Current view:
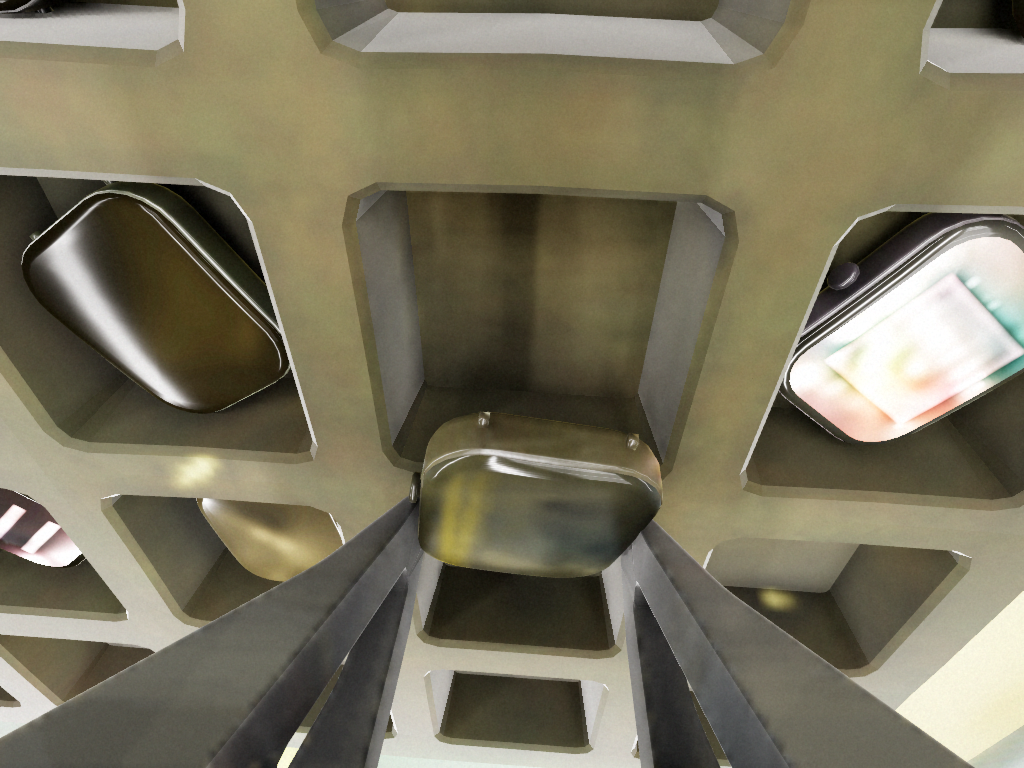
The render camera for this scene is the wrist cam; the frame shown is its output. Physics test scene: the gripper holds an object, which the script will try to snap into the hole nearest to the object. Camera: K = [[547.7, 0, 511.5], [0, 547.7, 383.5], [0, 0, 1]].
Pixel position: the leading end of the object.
(530, 475)
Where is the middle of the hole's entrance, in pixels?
(530, 363)
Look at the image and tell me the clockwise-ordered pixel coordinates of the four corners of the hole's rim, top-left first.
(335, 179), (751, 197), (663, 488), (387, 471)
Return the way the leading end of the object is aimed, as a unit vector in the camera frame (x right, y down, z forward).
[0.06, -0.79, 0.61]
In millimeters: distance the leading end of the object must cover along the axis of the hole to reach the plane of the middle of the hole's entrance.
8 mm
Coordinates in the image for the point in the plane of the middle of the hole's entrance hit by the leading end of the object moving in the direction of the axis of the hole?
(531, 446)
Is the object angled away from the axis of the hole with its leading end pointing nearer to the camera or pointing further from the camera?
nearer
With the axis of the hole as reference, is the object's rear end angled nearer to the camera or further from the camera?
further
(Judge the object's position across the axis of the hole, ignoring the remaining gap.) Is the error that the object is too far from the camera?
Yes
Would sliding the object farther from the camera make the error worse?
Yes
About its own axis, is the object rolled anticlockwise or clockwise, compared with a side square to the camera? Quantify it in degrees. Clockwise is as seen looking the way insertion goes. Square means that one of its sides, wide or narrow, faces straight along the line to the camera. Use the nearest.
clockwise, 9.8°
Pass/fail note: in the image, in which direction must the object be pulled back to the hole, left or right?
Left
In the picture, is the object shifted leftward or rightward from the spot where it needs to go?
It's shifted rightward.
